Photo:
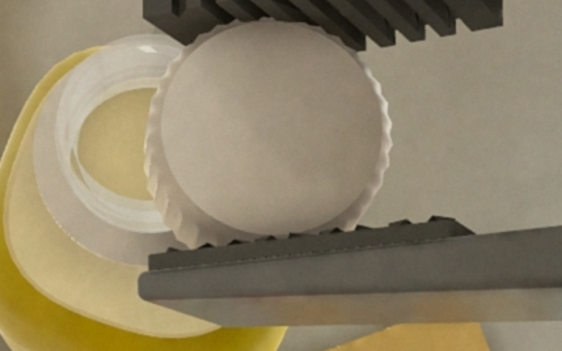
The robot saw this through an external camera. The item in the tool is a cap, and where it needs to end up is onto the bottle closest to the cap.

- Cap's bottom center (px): x=258, y=162
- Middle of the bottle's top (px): x=149, y=121
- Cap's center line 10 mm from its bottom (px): x=266, y=140
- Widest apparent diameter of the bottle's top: 186 px
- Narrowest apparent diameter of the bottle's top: 177 px
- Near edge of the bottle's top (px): x=139, y=211
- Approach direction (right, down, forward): [0.01, 0.18, 0.98]
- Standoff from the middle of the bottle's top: 4 mm
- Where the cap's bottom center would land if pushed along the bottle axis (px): x=255, y=172
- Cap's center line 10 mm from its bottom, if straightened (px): x=263, y=139
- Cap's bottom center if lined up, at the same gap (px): x=149, y=110

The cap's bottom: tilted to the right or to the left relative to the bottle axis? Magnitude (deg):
Left, 2°

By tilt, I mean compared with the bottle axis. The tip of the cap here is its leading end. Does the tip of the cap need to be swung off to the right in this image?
Yes.

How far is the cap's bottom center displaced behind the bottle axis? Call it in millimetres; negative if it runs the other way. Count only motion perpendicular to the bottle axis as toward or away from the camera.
-6

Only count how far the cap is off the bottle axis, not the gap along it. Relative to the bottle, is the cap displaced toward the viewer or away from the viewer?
Toward the viewer
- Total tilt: 2°
